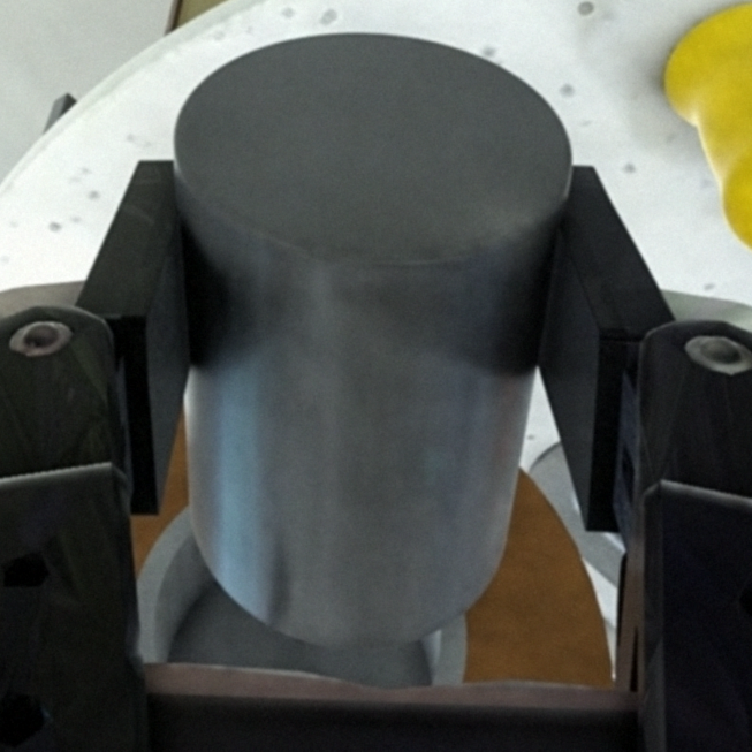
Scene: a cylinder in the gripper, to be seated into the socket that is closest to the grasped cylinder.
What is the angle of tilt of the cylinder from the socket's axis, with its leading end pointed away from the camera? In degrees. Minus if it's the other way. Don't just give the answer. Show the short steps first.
If it were straight, the cylinder would be seen about 33° from end-on
It's seen about 37° from end-on
Its rear end leans 37 - 33 = 4° farther from the camera, so its leading end points closer to the camera
Answer: -4
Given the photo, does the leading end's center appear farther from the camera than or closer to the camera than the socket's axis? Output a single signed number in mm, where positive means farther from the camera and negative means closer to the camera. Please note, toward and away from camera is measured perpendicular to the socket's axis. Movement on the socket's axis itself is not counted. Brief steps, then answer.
Leading end at [347, 495], socket at [296, 616]
Gap along the axis ≈ 33.6 mm
Pushed straight in, it lands at [342, 622]
Its miss has a component of 4.4 px closer to the camera
Scale that way ≈ 6.56 px/mm
Offset = 4.4 / 6.56 = 0.7 mm
Answer: -0.7
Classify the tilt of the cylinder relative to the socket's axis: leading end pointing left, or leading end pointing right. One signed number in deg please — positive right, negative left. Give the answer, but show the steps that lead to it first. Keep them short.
Leading end at [347, 495]
50 mm back along its center line: [363, 208]
If it were straight, that would be at [355, 233]
The difference has a component of 9.0 px right
At about 8.8 px/mm, that's 9.0 / 8.8 = 1.0 mm
Its rear end leans asin(1.0 / 50) = 1° that way, so its leading end points left
Answer: -1
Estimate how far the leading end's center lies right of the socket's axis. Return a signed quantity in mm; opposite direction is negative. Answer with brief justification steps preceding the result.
Leading end at [347, 495], socket at [296, 616]
Gap along the axis ≈ 33.6 mm
Pushed straight in, it lands at [342, 622]
Its miss has a component of 46.5 px right
Scale that way ≈ 6.43 px/mm
Offset = 46.5 / 6.43 = 7.2 mm
Answer: +7.2
